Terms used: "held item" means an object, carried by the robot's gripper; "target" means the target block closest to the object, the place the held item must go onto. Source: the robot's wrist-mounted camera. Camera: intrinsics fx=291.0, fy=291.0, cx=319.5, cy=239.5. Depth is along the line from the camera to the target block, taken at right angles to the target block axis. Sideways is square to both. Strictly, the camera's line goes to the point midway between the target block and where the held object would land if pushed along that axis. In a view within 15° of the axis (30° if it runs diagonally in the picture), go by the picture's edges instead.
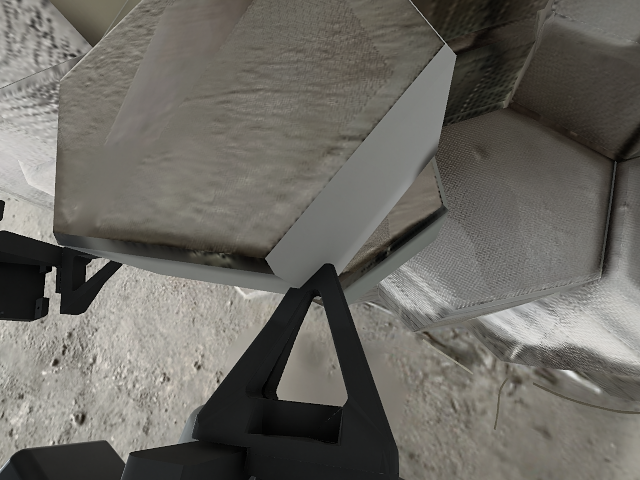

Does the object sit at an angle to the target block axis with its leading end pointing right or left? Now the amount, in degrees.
Right, 1 degree
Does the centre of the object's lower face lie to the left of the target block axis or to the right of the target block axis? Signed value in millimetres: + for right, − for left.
-22.0
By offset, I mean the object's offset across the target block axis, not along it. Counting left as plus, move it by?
-22.0 mm
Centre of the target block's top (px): (308, 166)
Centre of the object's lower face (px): (269, 153)
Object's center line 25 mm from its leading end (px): (254, 130)
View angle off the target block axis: 36 degrees
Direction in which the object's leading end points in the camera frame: [0.24, 0.33, 0.91]
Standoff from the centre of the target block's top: 33.2 mm
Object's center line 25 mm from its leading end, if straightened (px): (255, 130)
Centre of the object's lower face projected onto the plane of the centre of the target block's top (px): (284, 177)
